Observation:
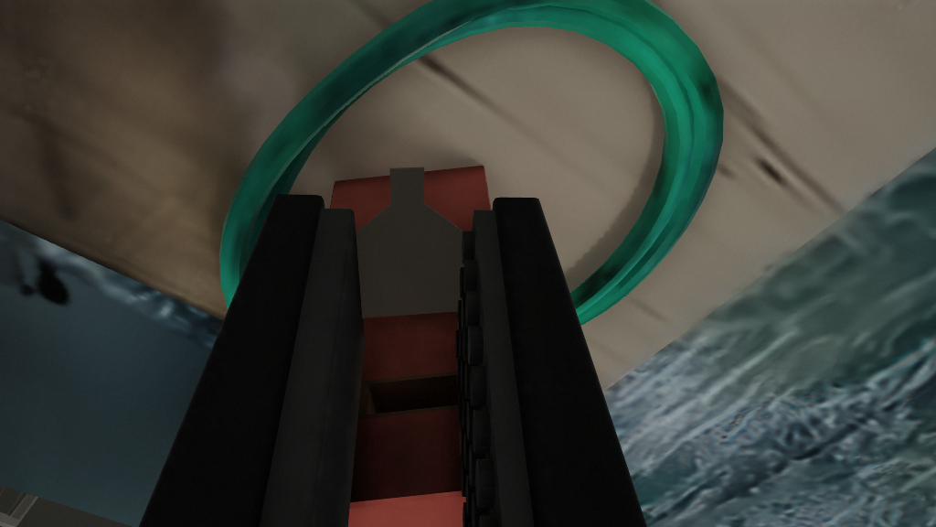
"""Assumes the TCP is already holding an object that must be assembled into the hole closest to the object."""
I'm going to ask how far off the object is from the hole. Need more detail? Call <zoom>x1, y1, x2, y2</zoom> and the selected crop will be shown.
<zoom>210, 60, 590, 440</zoom>
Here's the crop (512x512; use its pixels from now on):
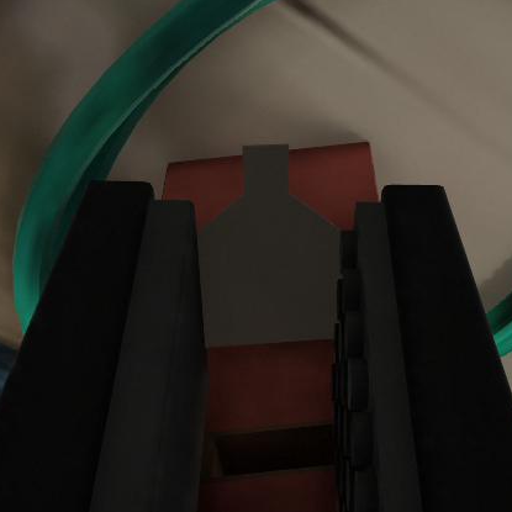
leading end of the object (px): (269, 357)
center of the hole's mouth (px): (284, 449)
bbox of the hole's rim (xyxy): [211, 421, 358, 477]
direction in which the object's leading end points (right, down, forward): [-0.05, 0.76, 0.64]
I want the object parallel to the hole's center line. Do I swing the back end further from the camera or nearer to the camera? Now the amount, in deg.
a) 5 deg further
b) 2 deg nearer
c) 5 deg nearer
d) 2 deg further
d
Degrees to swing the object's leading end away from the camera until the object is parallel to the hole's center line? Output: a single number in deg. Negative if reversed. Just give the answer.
-2
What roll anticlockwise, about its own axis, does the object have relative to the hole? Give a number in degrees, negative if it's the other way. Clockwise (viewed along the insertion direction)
5
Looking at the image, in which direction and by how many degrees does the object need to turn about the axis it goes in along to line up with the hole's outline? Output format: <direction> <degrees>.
clockwise 5
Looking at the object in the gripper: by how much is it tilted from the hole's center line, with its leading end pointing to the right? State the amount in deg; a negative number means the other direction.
-8
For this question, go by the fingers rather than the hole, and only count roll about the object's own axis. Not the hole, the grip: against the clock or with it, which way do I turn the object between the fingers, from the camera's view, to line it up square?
with
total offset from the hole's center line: 0.3 mm
